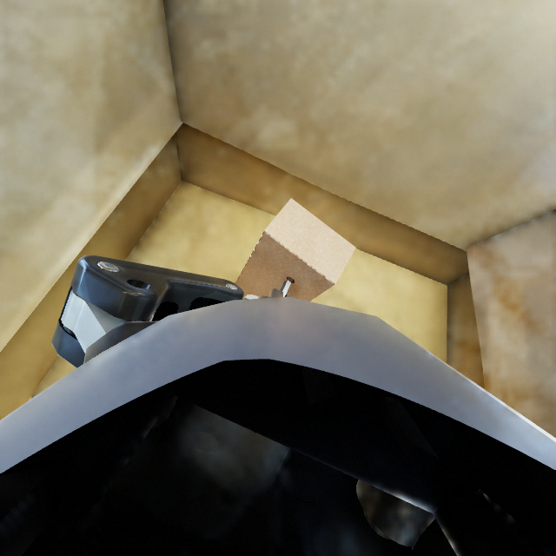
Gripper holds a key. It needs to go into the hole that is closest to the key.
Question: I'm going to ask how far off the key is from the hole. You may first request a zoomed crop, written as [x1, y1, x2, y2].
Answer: [220, 240, 320, 340]
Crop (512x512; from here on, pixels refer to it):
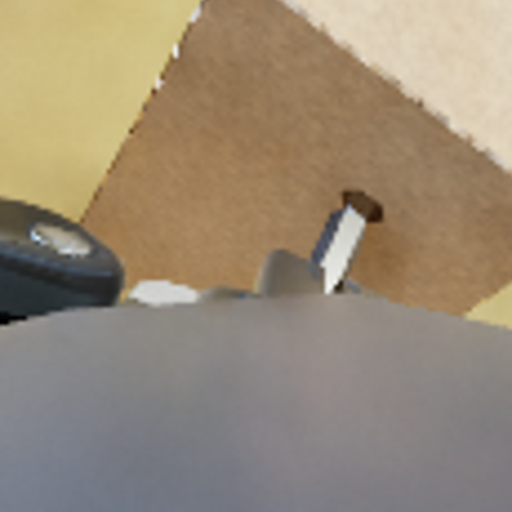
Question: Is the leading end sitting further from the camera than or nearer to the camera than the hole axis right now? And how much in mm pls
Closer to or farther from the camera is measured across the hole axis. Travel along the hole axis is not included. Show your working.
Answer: Leading end at (349, 221), hole at (362, 205)
Gap along the axis ≈ 3.9 mm
Pushed straight in, it lands at (364, 199)
Its miss has a component of 6.1 px nearer to the camera
Scale that way ≈ 3.77 px/mm
Offset = 6.1 / 3.77 = 1.6 mm
=> Nearer, 1.6 mm
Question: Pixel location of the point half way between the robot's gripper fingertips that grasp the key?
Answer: (293, 350)
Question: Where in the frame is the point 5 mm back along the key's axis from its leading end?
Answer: (337, 248)
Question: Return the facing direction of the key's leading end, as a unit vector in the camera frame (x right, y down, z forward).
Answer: [0.33, -0.68, 0.65]
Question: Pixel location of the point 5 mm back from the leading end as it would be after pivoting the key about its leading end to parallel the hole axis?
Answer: (330, 249)
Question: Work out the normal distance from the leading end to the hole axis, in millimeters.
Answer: 1.6 mm
